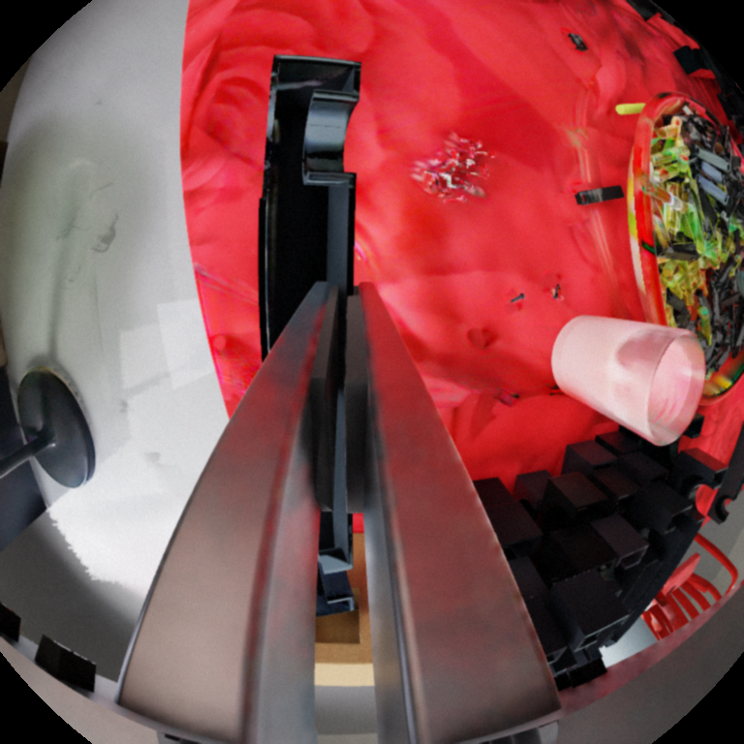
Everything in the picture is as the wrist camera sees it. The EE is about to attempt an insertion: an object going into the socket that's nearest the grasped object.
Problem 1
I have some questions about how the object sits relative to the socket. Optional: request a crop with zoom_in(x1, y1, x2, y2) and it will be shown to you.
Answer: zoom_in(240, 520, 400, 680)
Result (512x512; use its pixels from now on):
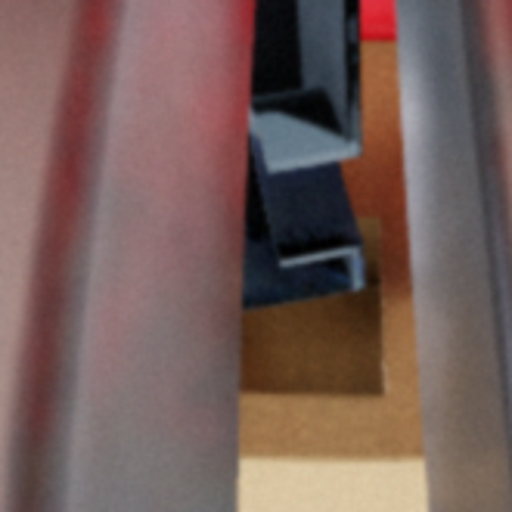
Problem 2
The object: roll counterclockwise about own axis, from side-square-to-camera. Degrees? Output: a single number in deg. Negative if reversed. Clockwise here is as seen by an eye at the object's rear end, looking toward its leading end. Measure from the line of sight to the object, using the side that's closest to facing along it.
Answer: 5
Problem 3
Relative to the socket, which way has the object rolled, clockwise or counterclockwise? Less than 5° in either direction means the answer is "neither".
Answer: Counterclockwise
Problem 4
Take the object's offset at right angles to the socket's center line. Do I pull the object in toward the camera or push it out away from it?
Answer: Pull it in toward the camera, 6.8 mm.
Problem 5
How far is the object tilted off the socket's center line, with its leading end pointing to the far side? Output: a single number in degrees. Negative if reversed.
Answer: 4
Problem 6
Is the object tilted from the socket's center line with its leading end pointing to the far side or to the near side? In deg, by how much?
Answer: 4° to the far side
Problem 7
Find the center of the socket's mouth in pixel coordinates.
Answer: (289, 300)
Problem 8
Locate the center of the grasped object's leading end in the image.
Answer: (265, 225)
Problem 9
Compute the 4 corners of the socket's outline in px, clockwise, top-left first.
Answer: (207, 212), (380, 217), (386, 395), (184, 388)
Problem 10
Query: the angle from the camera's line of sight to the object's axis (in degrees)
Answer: 33
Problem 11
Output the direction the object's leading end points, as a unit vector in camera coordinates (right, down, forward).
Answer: [-0.03, 0.95, 0.31]
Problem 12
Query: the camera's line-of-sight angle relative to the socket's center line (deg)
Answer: 33
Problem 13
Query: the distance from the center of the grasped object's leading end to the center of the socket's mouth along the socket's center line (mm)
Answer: 12.0
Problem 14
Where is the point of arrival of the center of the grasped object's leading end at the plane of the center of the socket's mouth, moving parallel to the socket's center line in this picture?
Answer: (271, 267)
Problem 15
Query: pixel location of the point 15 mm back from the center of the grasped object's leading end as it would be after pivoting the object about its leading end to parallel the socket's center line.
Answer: (258, 163)
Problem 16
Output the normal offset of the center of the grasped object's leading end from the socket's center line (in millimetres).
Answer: 7.1
